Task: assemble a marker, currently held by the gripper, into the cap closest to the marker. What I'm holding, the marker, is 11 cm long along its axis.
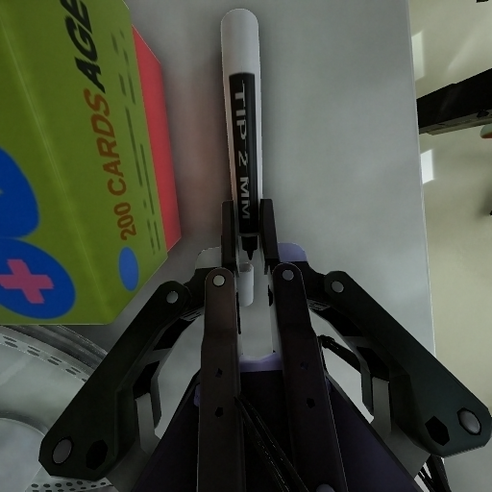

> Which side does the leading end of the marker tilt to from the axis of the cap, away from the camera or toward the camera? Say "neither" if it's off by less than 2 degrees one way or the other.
neither
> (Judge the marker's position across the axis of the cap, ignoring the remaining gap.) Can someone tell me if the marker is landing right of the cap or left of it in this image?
It's landing right of it.
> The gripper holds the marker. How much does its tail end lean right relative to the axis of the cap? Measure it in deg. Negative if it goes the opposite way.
-0.8
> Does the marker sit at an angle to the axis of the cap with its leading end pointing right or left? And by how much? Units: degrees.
0.8 degrees right
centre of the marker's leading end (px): (250, 259)
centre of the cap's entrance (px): (241, 267)
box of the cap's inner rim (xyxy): [232, 263, 249, 271]
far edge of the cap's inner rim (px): (241, 262)
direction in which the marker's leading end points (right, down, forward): [0.05, 0.93, 0.37]
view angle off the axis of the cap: 61.3 degrees
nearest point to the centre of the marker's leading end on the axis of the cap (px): (240, 258)
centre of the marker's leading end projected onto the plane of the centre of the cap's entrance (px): (250, 268)
